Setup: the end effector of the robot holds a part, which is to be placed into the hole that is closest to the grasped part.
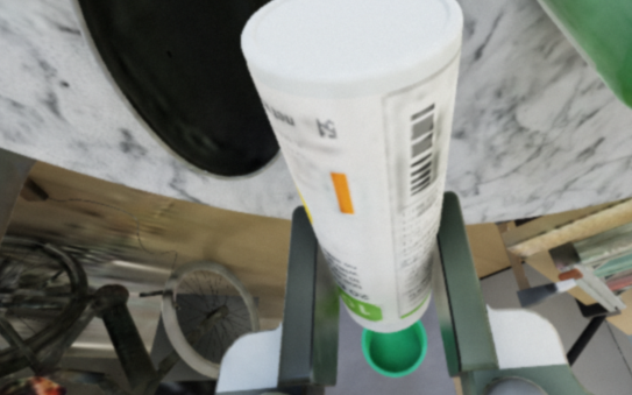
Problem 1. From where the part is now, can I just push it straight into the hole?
No. Swing the part's back end 4° toward the bottom of the picture, pivoting on its leading end. Then slide it straight in.
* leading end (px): (386, 286)
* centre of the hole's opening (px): (394, 339)
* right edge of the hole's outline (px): (423, 339)
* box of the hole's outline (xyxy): [365, 310, 423, 372]
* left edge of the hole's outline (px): (365, 340)
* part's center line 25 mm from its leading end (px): (380, 247)
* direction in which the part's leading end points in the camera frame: [0.08, 0.62, 0.78]
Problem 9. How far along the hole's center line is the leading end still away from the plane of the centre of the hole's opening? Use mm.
Hard to tell when looking along the axis: probably 66 to 86 mm. A side view would help.
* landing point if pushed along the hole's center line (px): (393, 340)
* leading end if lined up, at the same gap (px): (387, 285)
